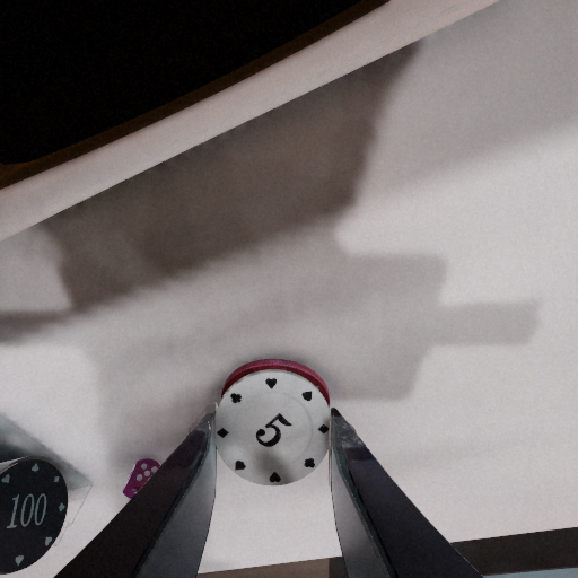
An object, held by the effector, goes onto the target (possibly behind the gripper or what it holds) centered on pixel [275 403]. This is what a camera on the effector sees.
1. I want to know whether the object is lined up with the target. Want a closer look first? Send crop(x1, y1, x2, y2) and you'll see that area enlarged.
crop(170, 310, 360, 500)
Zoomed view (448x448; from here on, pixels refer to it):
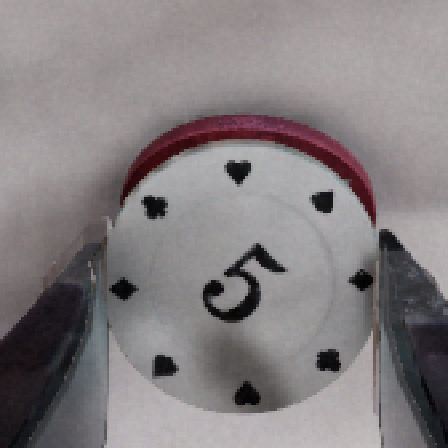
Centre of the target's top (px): (247, 220)
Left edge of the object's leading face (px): (104, 262)
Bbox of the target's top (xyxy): [119, 128, 376, 297]
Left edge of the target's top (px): (118, 211)
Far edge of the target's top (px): (242, 297)
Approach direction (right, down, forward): [0.02, -0.53, 0.85]
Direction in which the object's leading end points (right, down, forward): [-0.01, -0.09, 1.00]
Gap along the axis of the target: 8.9 mm
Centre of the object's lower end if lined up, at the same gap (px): (244, 273)
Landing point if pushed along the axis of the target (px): (246, 218)
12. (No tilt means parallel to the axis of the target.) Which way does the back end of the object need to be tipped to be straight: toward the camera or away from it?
The back end needs to be tipped away from the camera.
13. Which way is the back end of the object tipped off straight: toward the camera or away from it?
The back end is tipped toward the camera.
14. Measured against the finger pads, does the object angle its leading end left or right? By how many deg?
Hard to tell from this view: somewhere between 19 deg left and 11 deg right. I'd look again from closer, or from another side.
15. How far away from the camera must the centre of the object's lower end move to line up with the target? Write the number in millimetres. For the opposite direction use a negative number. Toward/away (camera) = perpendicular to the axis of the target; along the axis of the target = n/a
+0.4
